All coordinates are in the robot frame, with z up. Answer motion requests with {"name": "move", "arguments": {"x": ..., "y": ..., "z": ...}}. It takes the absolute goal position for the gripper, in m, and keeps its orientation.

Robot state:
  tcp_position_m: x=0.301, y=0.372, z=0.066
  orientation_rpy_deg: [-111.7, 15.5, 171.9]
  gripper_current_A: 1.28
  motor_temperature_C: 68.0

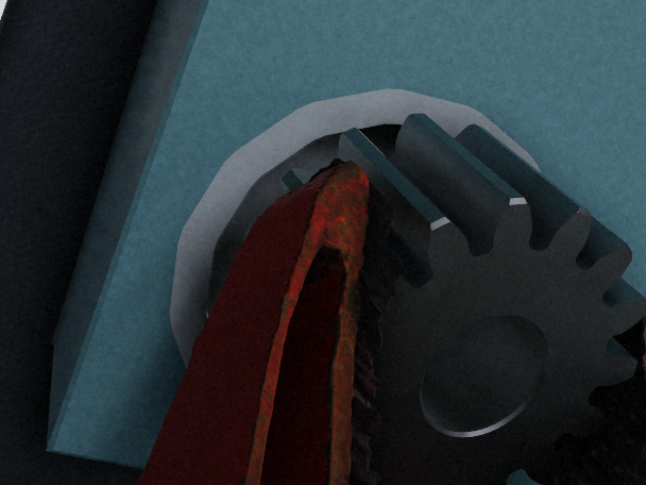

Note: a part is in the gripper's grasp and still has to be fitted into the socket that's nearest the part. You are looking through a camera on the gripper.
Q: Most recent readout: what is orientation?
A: [-111.7, 15.5, 171.9]
